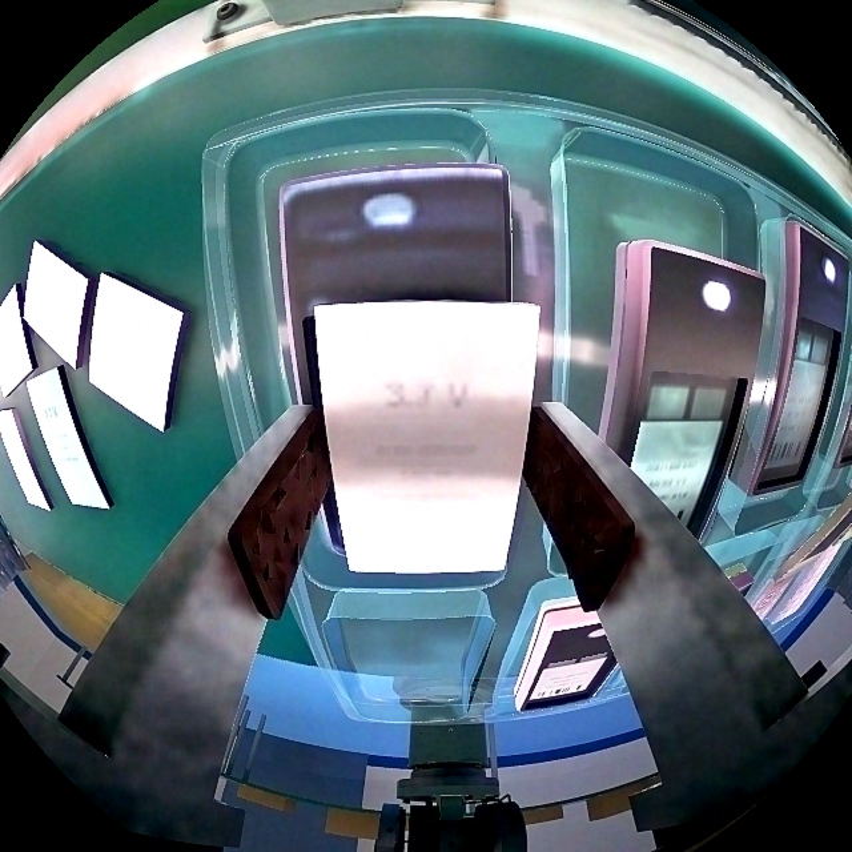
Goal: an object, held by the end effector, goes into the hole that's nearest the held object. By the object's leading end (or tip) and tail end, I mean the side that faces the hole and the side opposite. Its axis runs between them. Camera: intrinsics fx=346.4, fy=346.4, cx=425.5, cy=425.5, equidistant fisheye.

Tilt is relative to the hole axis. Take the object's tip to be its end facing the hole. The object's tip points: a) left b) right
a

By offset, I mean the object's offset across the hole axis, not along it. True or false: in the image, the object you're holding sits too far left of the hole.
False

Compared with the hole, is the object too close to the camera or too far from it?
Too close

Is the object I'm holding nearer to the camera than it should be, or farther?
It's nearer than it should be.

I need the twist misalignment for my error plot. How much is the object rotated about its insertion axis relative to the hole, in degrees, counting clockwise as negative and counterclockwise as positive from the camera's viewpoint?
-2°
